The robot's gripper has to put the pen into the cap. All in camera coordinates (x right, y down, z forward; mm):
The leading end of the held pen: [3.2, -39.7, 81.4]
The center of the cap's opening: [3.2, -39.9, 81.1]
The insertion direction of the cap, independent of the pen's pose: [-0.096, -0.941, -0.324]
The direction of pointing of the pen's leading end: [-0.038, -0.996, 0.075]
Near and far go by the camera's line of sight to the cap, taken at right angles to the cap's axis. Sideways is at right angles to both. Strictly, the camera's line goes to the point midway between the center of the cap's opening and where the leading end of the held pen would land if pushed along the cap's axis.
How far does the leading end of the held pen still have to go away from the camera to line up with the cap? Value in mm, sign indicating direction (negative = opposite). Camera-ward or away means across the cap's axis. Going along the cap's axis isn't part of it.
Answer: -0.2

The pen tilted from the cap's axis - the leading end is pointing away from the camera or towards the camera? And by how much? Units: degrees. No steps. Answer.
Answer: Away, 23°

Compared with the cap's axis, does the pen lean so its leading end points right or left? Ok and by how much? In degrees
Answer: Right, 2°
